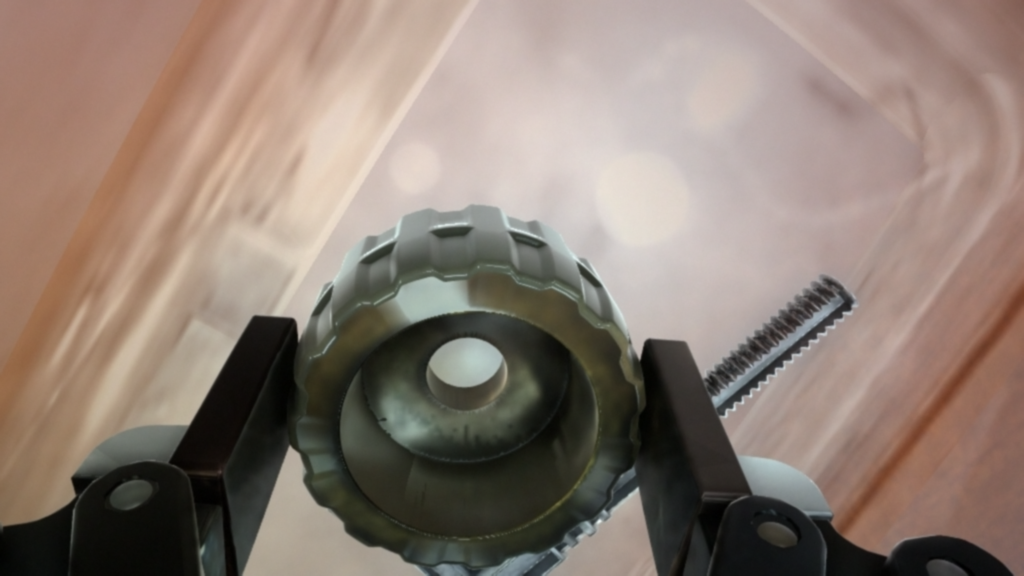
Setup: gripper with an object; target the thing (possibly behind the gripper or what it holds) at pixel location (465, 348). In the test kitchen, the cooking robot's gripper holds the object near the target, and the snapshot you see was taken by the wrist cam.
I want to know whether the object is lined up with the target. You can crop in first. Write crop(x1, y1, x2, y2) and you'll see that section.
crop(190, 100, 620, 530)
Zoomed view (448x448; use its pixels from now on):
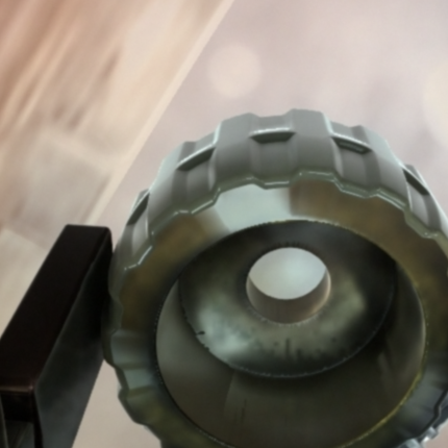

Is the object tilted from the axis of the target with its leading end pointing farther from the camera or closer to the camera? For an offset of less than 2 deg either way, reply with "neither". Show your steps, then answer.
If it were straight, the object would be seen about 22° from end-on
It's seen about 26° from end-on
Its rear end leans 26 - 22 = 4° farther from the camera, so its leading end points closer to the camera
Answer: closer

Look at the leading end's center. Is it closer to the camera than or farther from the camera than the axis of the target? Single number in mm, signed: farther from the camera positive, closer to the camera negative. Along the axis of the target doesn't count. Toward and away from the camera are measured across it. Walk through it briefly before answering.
Leading end at (286, 262), target at (287, 258)
Gap along the axis ≈ 3.0 mm
Pushed straight on, it lands at (286, 256)
Its miss has a component of 2.4 px closer to the camera
Scale that way ≈ 4.78 px/mm
Offset = 2.4 / 4.78 = 0.5 mm
Answer: -0.5

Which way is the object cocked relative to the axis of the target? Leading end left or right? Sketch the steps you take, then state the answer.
Leading end at (286, 262)
20 mm back along its center line: (291, 315)
If it were straight, that would be at (287, 307)
The difference has a component of 3.4 px right
At about 6.06 px/mm, that's 3.4 / 6.06 = 0.6 mm
Its rear end leans asin(0.6 / 20) = 2° that way, so its leading end points left
Answer: left

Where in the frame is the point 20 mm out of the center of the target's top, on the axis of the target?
(288, 302)

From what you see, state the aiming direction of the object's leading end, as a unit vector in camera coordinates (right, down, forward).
[-0.10, -0.35, 0.93]

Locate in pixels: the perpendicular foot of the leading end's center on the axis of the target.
(287, 264)
